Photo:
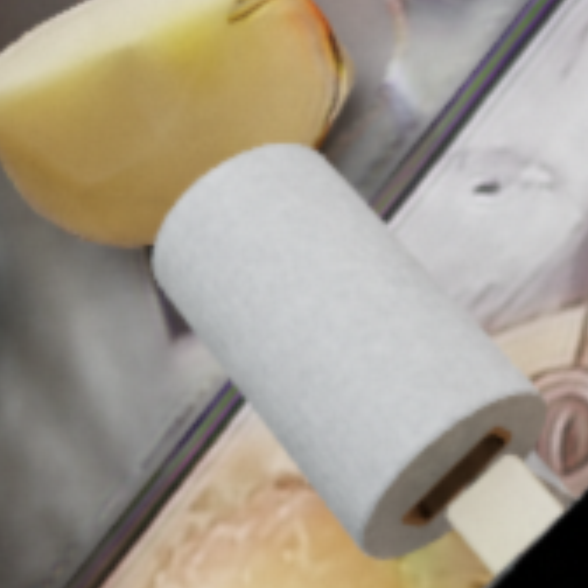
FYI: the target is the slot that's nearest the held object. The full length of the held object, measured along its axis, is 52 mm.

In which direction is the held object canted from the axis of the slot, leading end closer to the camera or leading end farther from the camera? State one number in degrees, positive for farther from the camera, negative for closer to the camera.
0
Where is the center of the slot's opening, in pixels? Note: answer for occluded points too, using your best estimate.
(458, 477)
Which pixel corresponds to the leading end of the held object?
(479, 482)
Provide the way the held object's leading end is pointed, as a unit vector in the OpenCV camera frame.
[-0.63, -0.64, 0.44]
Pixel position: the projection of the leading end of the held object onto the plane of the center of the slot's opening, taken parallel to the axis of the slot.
(468, 469)
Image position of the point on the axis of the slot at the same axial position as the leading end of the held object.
(469, 490)
